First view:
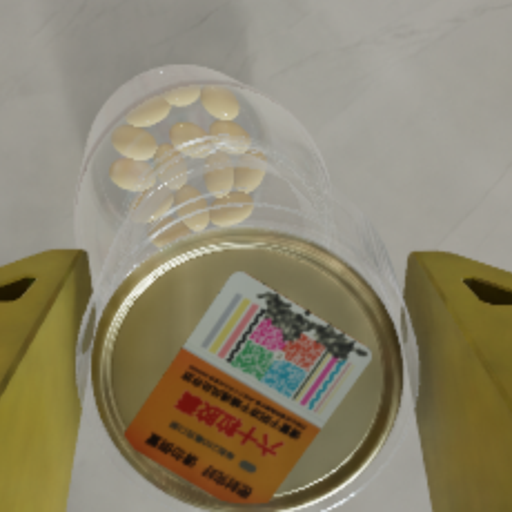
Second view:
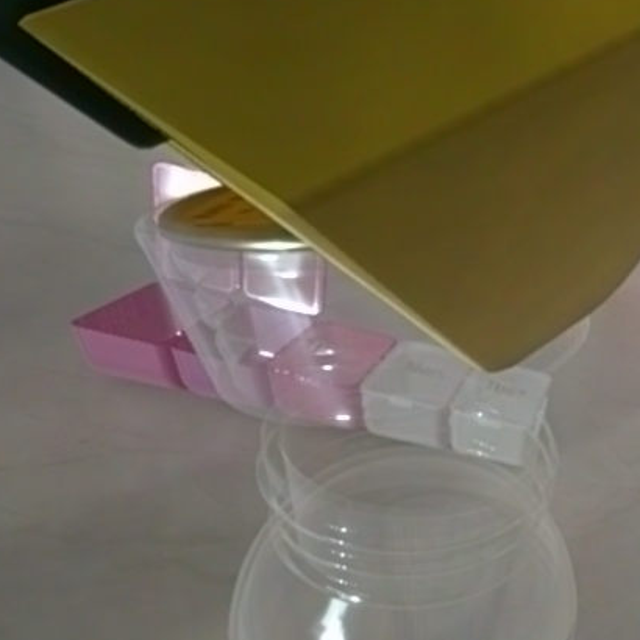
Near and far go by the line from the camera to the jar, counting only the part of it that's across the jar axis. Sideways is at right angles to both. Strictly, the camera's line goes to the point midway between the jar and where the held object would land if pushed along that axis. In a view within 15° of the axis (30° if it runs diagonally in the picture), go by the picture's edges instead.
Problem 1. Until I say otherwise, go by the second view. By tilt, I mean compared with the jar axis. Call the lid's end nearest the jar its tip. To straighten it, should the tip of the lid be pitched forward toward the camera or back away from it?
The tip should be pitched back away from the camera.
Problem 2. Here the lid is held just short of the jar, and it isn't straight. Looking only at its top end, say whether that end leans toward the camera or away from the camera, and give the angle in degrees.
Away from the camera, 6.3°
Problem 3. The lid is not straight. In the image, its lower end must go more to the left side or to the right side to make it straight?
left
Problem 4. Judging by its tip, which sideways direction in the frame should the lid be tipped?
Left
